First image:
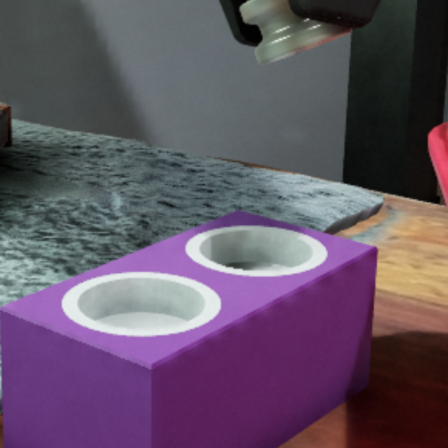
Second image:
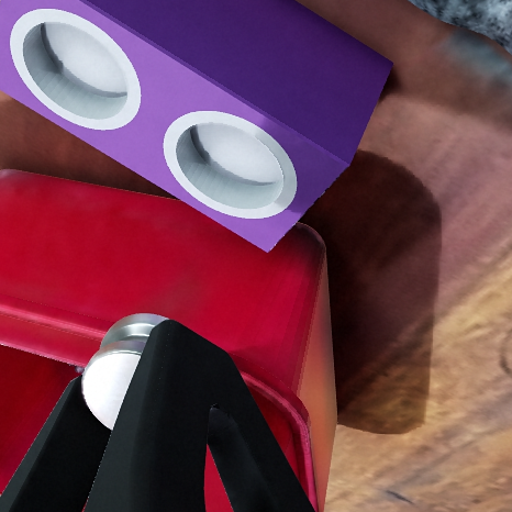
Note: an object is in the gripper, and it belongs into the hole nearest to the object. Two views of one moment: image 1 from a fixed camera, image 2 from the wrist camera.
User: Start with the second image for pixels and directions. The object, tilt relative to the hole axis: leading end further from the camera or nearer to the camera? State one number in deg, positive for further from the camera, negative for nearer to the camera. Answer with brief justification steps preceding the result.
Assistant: If it were straight, the object would be seen about 64° from end-on
It's seen about 39° from end-on
Its tail end leans 64 - 39 = 25° nearer to the camera, so its leading end points further from the camera
=> 25

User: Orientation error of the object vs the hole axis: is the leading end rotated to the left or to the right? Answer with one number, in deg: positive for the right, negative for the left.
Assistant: -1

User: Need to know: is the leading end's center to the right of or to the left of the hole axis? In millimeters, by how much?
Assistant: 4.0 mm right

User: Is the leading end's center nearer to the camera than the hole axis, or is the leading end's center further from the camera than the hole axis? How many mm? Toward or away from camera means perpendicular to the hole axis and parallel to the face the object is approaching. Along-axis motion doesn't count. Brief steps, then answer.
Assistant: The second image: leading end at (153, 357), hole at (228, 167)
The first image: leading end at (305, 48), hole at (256, 249)
Let g be the gap along the axis, d the offset away from the second image's camera, and s the offset to the right in the second image
s ≈ 4.0 mm
In the second image it looks 32.2 mm out along the axis: 0.76 g + 0.65 d - 0.01 s = 32.2
In the first image it looks 35.0 mm out along the axis: 0.94 g - 0.17 d + 0.31 s = 35.0
Solving: g = 37.1 mm, d = 6.3 mm
=> 6.3 mm further
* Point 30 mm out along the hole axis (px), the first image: (262, 88)
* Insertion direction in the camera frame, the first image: [-0.01, 0.95, 0.30]
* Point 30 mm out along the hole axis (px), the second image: (158, 294)
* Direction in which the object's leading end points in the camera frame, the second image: [0.23, -0.46, 0.86]
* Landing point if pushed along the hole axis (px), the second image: (237, 196)
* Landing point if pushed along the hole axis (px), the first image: (295, 250)
